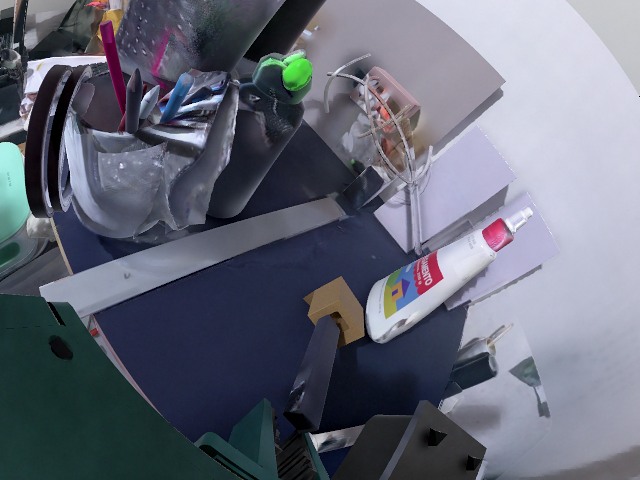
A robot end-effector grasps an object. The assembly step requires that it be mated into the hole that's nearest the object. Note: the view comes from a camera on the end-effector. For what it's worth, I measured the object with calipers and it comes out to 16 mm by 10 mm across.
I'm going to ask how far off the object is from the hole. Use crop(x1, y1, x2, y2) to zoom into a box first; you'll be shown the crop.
crop(290, 280, 420, 410)
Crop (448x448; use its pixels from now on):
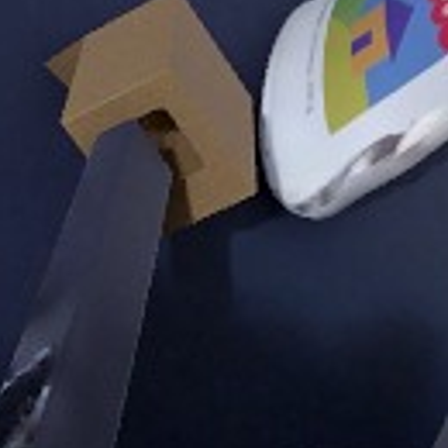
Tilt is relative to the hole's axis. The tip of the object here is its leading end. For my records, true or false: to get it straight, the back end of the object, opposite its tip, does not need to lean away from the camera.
False
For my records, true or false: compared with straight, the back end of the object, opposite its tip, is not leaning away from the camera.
True
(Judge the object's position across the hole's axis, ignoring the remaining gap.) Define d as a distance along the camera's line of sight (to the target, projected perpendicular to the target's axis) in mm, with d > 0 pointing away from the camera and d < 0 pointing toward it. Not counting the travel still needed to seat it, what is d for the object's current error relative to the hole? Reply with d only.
-4.3
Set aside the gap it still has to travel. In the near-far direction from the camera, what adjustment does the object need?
Move it farther from the camera.
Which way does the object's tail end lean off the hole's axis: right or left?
left
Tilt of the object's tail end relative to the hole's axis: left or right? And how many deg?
left, 3°
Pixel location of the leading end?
(134, 154)
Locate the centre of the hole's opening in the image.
(161, 148)
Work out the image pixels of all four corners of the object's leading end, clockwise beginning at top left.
(94, 134), (134, 114), (175, 173), (134, 192)
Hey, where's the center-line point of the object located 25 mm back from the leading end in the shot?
(116, 220)
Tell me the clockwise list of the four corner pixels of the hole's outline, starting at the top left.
(114, 129), (163, 105), (207, 166), (159, 189)
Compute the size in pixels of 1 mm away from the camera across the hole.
3.8
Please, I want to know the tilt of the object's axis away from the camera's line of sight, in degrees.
31°
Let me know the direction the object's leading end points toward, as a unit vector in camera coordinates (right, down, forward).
[0.17, -0.22, 0.96]
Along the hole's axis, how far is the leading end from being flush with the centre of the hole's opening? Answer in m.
0.0097 m
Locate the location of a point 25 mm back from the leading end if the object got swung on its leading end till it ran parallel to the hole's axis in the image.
(123, 227)
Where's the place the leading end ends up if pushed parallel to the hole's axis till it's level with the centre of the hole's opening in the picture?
(138, 129)
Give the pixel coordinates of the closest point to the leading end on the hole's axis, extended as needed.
(158, 173)
